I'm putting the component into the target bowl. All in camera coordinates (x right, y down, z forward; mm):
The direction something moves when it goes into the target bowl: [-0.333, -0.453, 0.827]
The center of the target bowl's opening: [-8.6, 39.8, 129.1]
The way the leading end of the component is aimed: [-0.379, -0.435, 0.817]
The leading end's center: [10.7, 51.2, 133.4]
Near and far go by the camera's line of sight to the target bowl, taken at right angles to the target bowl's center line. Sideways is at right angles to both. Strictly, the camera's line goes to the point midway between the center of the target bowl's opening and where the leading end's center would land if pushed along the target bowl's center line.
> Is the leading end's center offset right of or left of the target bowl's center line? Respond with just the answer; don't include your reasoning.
right
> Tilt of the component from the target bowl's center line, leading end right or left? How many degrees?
2.9 degrees left
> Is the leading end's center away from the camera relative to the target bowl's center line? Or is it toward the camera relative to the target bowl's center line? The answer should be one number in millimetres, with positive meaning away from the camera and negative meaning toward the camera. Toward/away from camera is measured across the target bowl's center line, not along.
16.8
